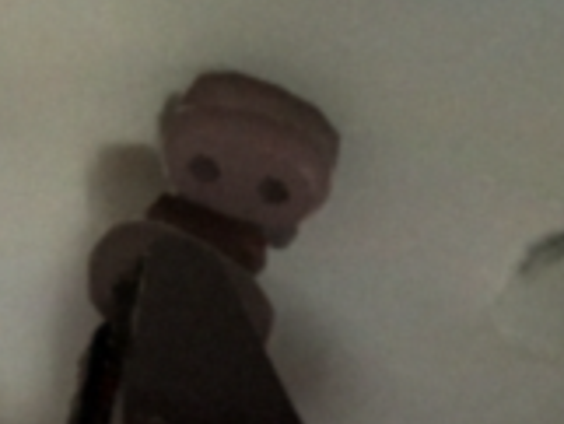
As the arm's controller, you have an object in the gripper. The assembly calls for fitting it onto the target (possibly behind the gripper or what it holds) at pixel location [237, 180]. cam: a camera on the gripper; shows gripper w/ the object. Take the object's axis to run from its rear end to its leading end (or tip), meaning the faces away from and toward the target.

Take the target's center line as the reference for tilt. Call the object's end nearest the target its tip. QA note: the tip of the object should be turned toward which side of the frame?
Left
